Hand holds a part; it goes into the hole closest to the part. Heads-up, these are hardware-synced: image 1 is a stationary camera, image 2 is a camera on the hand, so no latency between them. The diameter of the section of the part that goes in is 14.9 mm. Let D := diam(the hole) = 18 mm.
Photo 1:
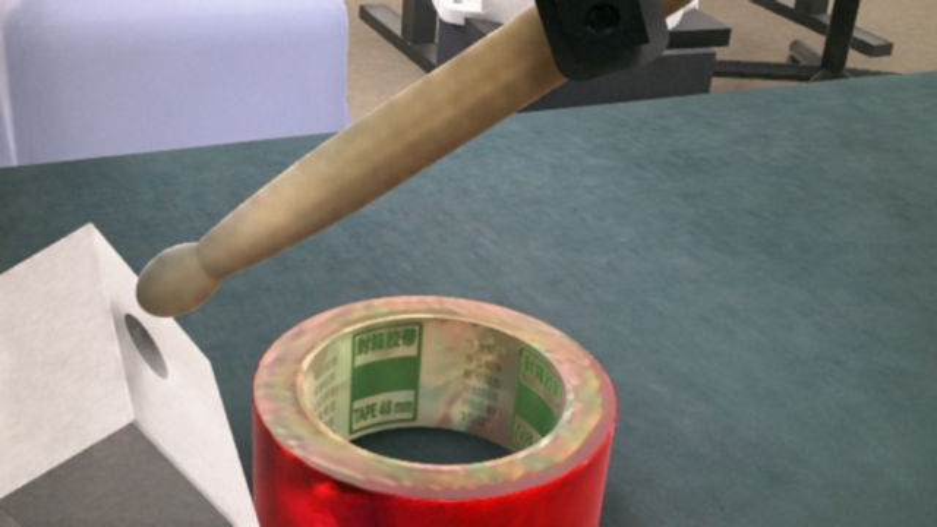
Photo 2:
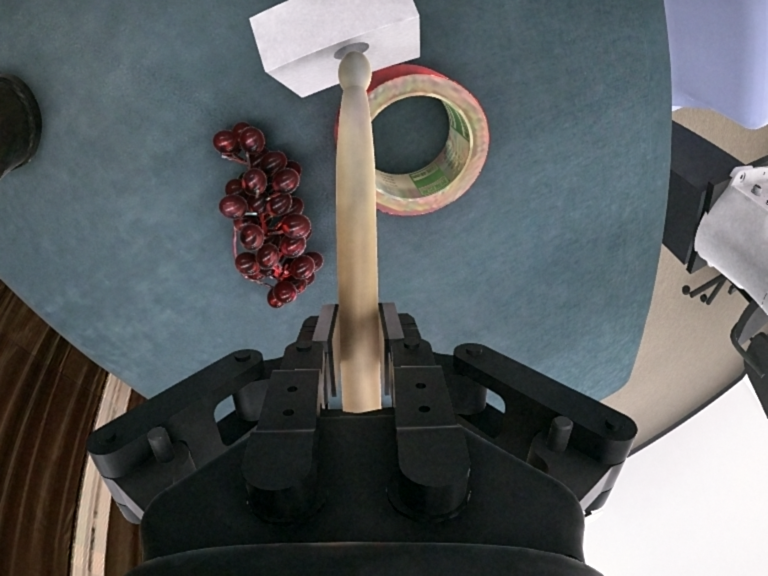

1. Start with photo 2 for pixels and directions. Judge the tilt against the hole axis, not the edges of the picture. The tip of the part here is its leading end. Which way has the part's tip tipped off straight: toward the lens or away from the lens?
Away from the lens, by 13°.
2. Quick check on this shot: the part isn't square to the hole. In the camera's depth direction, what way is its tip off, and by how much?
Away from the camera, 13°
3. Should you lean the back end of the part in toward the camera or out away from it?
away
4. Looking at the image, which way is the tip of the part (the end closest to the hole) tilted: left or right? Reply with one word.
right
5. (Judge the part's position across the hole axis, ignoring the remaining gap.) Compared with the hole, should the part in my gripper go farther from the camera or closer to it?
It should go farther from the camera.
